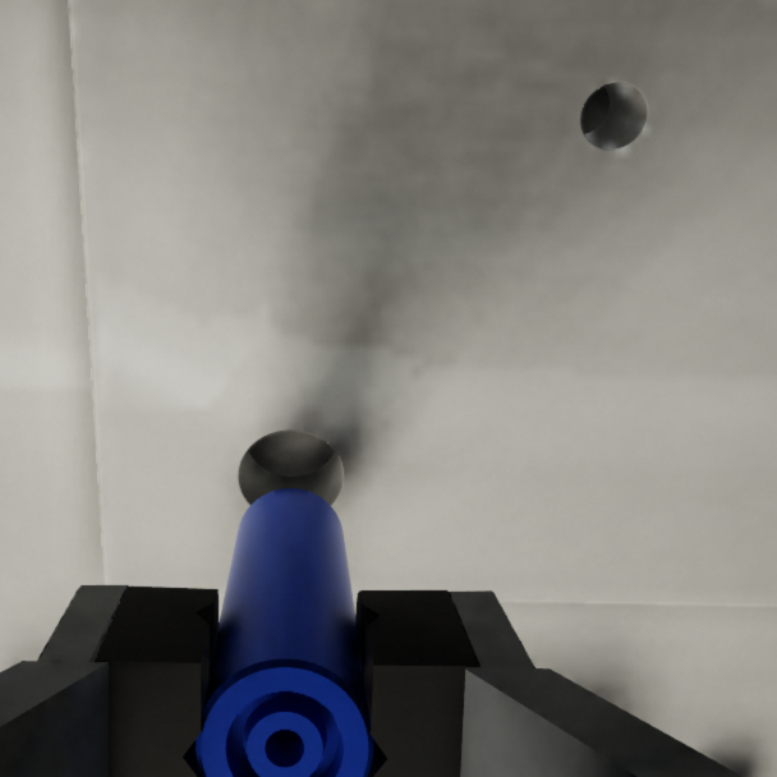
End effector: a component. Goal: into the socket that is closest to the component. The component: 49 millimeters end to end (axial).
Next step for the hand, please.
Tilt the component's tail end 15° further from the camera, pivoting on its leading end. Shift the component 4.5 mm nearer to the camera. Then guide it straight in.
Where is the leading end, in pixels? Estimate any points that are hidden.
(290, 539)
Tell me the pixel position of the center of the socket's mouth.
(291, 477)
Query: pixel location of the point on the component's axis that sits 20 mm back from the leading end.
(288, 599)
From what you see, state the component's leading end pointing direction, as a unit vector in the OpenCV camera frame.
[-0.01, -0.07, 1.00]
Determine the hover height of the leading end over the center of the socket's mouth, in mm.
10.0
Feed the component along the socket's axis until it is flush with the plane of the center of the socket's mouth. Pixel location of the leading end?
(290, 501)
